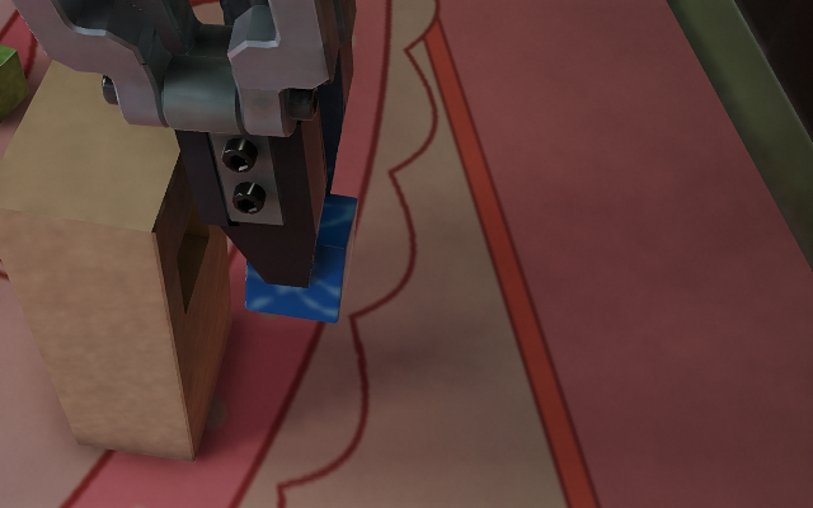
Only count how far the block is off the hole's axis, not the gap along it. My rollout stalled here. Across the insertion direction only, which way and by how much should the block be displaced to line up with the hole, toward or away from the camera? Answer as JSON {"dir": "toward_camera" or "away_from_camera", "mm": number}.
{"dir": "away_from_camera", "mm": 3.8}

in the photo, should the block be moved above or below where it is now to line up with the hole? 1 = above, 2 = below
2

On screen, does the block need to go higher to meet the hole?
No
